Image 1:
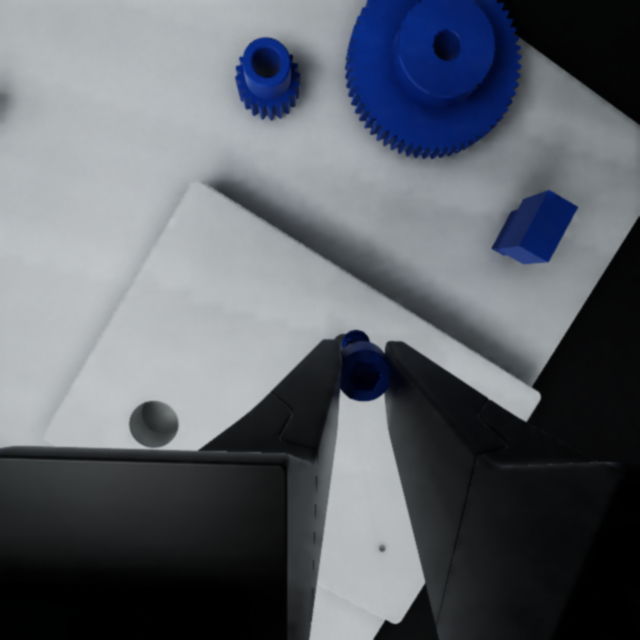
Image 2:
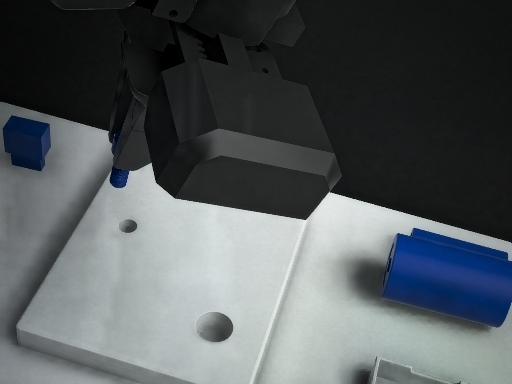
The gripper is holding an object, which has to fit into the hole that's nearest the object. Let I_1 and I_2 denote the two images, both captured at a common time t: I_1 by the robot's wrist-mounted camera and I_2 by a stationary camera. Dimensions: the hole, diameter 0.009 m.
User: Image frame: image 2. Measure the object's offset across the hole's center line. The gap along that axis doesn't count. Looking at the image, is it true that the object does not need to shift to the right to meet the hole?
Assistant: No
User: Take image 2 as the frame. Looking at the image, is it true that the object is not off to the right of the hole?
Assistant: Yes
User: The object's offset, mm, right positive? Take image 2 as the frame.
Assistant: -5.1 mm
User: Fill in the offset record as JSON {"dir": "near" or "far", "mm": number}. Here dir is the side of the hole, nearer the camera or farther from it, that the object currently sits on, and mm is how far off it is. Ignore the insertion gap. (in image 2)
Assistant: {"dir": "near", "mm": 2.2}
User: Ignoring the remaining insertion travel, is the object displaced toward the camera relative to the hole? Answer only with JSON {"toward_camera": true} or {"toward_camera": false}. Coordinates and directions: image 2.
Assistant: {"toward_camera": true}
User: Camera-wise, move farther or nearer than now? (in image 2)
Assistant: Farther
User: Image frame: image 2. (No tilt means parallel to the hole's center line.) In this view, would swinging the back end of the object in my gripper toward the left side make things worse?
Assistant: No
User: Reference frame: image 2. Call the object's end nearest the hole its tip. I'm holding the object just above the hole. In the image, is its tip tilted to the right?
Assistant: No
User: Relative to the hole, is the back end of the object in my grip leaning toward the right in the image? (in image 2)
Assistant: Yes
